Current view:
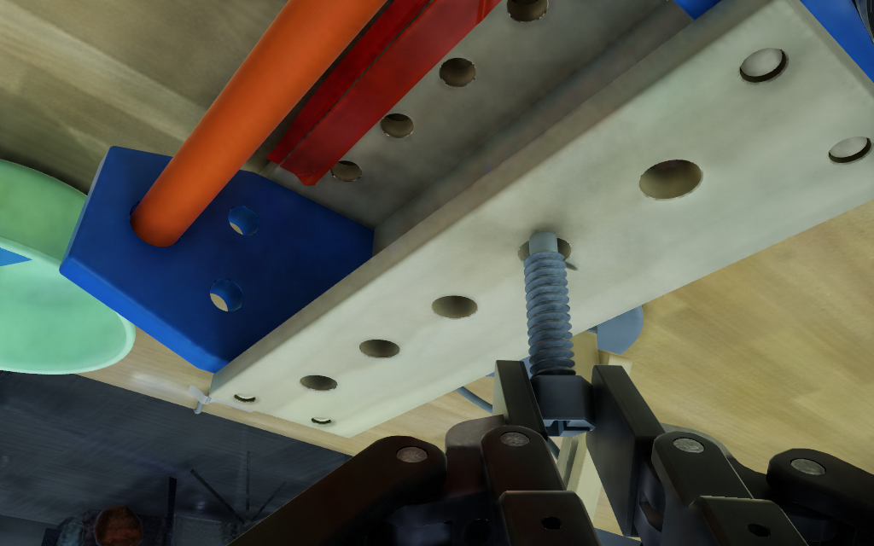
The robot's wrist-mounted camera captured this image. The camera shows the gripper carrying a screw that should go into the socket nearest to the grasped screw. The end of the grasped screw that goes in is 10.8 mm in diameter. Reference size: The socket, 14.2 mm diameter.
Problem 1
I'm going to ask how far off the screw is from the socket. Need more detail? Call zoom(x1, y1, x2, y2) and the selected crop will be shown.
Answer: zoom(420, 140, 650, 370)
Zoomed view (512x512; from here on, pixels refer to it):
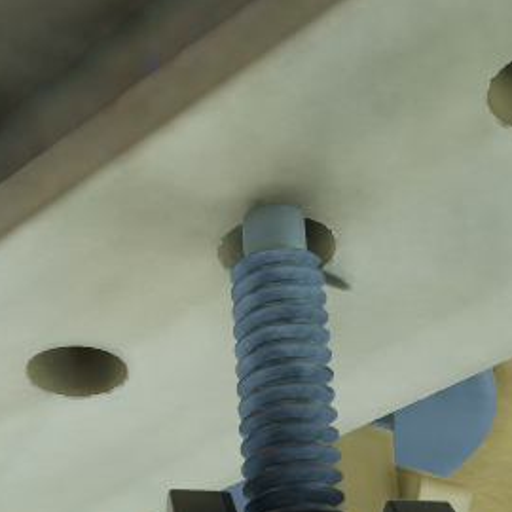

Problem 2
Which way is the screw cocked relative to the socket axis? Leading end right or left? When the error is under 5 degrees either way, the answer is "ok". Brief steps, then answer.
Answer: Leading end at (272, 215)
30 mm back along its center line: (290, 451)
If it were straight, that would be at (286, 437)
The difference has a component of 2.3 px right
At about 9.18 px/mm, that's 2.3 / 9.18 = 0.3 mm
Its rear end leans asin(0.3 / 30) = 1° that way, so its leading end points left
So: ok

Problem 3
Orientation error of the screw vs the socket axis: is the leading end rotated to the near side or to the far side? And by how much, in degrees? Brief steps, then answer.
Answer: If it were straight, the screw would be seen about 54° from end-on
It's seen about 61° from end-on
Its rear end leans 61 - 54 = 7° to the far side, so its leading end points to the near side
So: 7 degrees to the near side

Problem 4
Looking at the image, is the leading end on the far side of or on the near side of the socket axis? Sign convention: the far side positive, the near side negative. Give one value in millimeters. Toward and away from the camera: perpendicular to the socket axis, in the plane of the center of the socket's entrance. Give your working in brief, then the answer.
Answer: Leading end at (272, 215), socket at (278, 250)
Gap along the axis ≈ 1.2 mm
Pushed straight in, it lands at (272, 207)
Its miss has a component of 43.4 px to the near side
Scale that way ≈ 4.74 px/mm
Offset = 43.4 / 4.74 = 9.2 mm
So: -9.2
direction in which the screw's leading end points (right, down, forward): [0.00, -0.90, 0.44]
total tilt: 7 degrees
